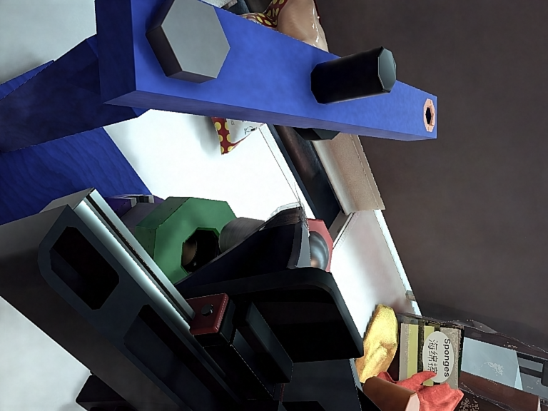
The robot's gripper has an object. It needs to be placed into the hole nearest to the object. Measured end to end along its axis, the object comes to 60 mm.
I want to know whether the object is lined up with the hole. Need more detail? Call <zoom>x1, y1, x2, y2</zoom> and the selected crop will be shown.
<zoom>80, 120, 360, 400</zoom>
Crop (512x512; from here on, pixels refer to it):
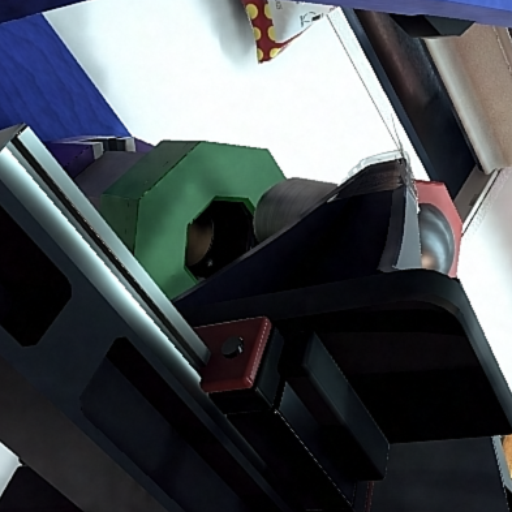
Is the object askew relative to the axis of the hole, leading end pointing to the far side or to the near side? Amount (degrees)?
far side, 3°
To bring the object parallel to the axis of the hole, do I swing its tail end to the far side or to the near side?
far side
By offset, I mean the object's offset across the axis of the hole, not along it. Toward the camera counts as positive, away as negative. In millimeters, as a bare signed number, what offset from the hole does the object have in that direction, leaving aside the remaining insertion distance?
-4
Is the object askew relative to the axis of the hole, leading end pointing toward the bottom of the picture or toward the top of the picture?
up
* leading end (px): (282, 217)
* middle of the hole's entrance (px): (226, 245)
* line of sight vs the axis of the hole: 38°
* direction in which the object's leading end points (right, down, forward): [-0.69, -0.08, 0.72]
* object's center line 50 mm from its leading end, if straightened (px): (419, 238)
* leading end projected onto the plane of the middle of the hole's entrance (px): (243, 212)
